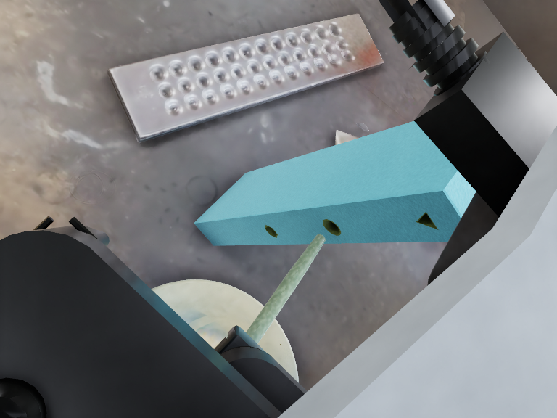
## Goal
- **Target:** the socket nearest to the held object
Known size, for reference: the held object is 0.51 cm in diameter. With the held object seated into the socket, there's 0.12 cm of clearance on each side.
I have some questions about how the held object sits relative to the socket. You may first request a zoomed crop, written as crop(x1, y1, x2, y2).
crop(270, 190, 370, 290)
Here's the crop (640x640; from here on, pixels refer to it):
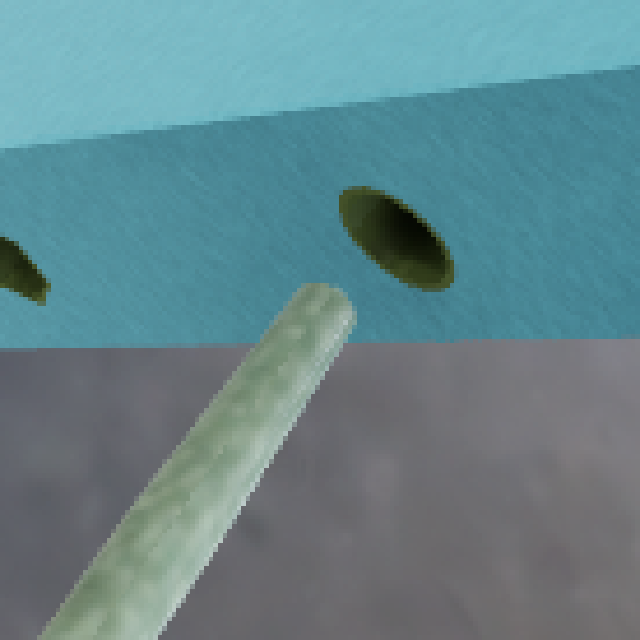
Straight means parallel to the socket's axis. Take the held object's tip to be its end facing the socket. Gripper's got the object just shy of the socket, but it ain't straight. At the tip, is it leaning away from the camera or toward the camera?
Away
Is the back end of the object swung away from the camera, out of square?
No
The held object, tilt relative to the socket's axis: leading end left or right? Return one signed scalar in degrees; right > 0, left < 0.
-4.4
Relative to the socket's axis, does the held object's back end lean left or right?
right
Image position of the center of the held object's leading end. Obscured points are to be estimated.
(333, 297)
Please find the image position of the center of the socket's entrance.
(396, 238)
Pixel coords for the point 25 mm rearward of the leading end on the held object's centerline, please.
(135, 583)
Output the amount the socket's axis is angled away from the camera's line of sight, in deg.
62.4°
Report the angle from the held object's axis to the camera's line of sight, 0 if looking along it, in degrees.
49.7°
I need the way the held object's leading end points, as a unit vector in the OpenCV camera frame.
[0.49, -0.59, 0.64]
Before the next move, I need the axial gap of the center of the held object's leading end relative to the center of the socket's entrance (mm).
5 mm
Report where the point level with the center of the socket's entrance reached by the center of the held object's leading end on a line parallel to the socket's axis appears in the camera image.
(385, 236)
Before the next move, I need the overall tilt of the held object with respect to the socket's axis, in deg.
15.1°
